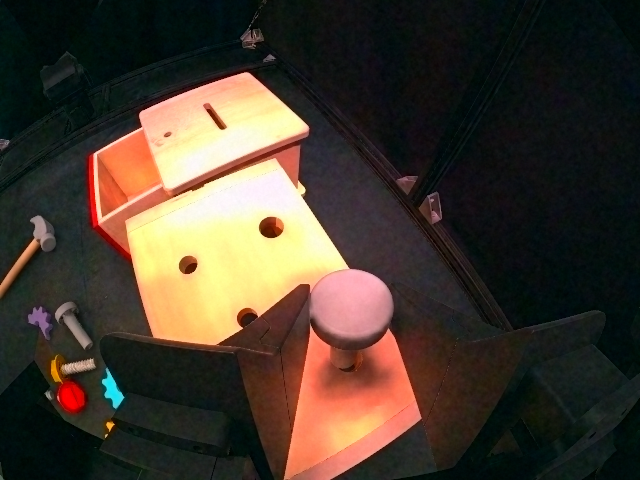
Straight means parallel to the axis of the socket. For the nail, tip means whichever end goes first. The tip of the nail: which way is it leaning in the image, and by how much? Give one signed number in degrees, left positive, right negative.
-6°
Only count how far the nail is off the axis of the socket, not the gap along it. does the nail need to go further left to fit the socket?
no
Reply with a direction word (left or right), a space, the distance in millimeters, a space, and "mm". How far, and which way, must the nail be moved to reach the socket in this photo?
right 4.3 mm
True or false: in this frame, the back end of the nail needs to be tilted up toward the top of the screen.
False
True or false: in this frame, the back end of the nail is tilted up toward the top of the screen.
True
